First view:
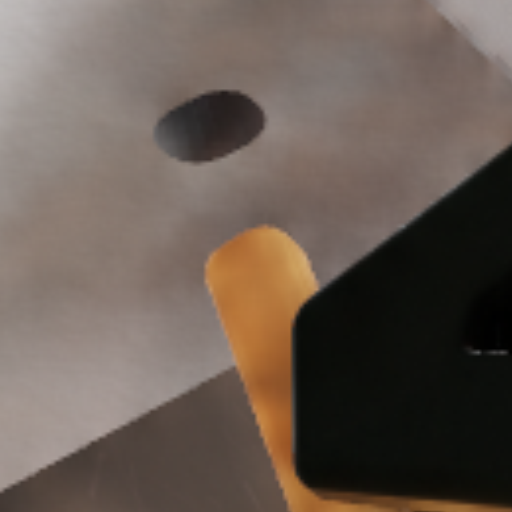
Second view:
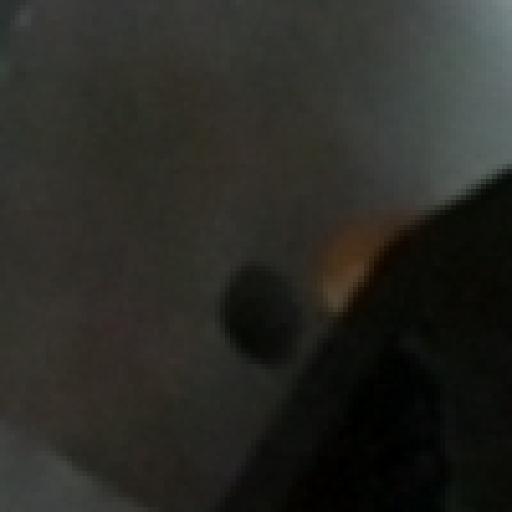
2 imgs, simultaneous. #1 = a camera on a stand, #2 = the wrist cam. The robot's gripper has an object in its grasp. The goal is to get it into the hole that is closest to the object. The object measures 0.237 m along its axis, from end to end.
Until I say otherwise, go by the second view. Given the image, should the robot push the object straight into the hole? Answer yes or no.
No. Tilt the object's tail end 6° toward the top of the picture and 2° away from the viewer, pivoting on its leading end. Then guide it straight in.
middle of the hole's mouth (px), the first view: [209, 127]
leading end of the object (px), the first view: [251, 255]
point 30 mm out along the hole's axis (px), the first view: [304, 464]
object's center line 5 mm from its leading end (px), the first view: [270, 306]
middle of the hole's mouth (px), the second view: [262, 314]
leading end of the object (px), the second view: [350, 280]
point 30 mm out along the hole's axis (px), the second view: [501, 215]
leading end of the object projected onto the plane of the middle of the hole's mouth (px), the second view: [260, 317]
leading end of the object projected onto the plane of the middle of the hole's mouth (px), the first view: [214, 125]

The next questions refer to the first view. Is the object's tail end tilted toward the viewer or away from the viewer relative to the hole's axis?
toward

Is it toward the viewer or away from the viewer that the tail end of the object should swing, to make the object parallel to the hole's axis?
away
